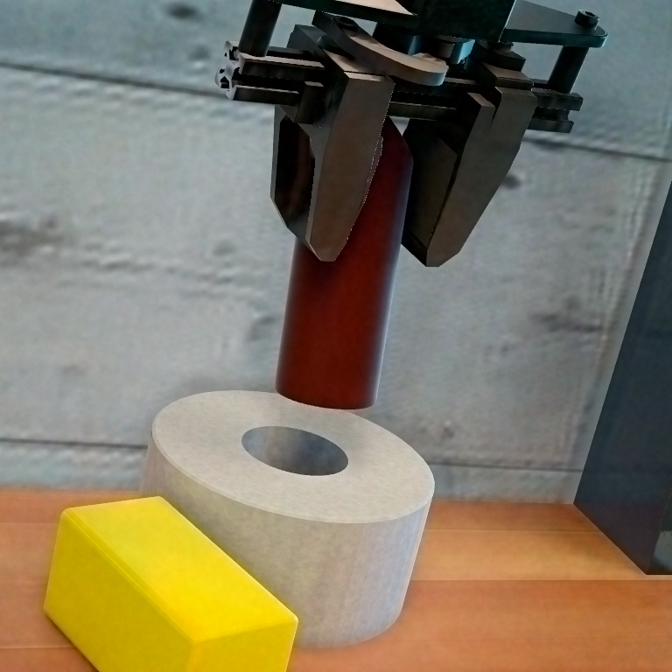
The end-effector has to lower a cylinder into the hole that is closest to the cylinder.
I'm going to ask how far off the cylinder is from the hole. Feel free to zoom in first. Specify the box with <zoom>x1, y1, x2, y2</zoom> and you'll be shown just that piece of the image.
<zoom>140, 170, 550, 580</zoom>
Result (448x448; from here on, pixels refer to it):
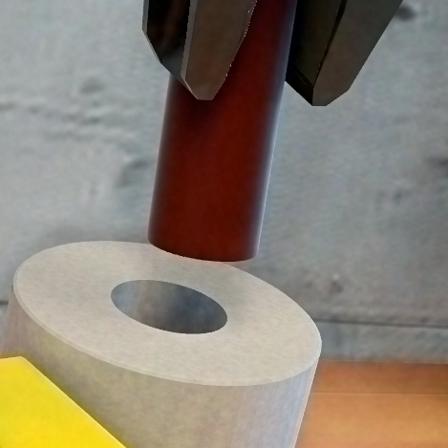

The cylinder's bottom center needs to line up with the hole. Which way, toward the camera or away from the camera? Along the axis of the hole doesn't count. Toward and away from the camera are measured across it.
away

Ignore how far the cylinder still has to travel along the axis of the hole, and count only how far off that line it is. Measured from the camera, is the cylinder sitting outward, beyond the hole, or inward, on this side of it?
Inward

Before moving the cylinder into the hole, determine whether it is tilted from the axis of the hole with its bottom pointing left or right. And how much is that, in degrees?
right, 5 degrees

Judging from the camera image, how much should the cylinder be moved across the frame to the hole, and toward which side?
4.3 mm toward the left

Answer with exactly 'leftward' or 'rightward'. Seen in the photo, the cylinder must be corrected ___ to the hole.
leftward

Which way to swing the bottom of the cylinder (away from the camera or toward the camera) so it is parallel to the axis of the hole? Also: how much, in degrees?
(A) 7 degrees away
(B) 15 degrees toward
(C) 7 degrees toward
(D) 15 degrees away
A

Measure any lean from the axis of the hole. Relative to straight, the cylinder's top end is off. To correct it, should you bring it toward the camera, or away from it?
toward
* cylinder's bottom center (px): (201, 246)
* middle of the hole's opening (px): (169, 306)
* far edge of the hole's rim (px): (175, 283)
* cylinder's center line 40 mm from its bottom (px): (226, 82)
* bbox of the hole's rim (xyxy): [110, 280, 227, 334]
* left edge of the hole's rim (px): (111, 292)
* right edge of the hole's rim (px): (227, 320)
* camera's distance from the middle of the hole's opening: 41.1 cm
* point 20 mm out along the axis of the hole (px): (186, 232)
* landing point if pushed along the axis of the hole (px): (184, 319)
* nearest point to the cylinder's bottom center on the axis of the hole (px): (186, 233)
